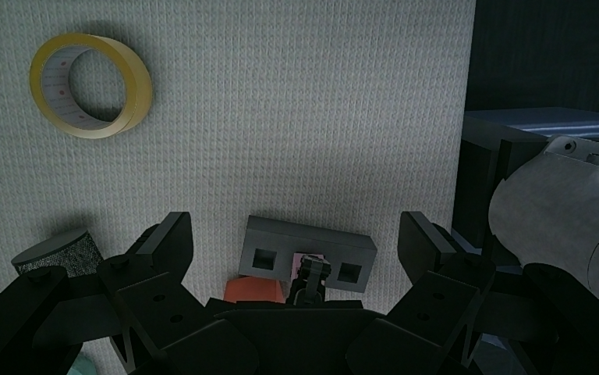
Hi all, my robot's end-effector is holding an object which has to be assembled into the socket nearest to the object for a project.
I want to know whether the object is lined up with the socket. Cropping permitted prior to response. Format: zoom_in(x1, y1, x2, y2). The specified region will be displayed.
zoom_in(260, 210, 360, 310)
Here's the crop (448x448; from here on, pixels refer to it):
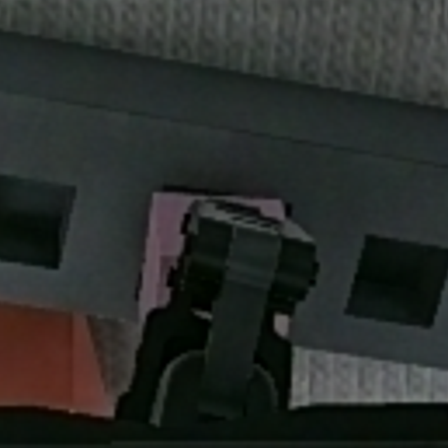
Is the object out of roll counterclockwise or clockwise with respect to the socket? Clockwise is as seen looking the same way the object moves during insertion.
counterclockwise
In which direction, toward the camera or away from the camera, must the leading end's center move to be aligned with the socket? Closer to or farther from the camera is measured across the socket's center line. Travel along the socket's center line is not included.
away
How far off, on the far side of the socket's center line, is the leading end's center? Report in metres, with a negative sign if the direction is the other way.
-0.0050
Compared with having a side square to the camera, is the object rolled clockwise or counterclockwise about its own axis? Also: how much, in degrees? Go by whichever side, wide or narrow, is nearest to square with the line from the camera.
clockwise, 12.6°
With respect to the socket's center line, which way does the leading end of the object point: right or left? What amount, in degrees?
right, 0.9°
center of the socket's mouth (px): (213, 252)
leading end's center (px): (209, 252)
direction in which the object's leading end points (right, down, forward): [-0.05, -0.32, 0.95]
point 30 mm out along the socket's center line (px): (222, 312)
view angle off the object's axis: 31.0°
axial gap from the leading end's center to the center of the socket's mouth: 0.0080 m
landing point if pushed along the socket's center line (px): (207, 237)
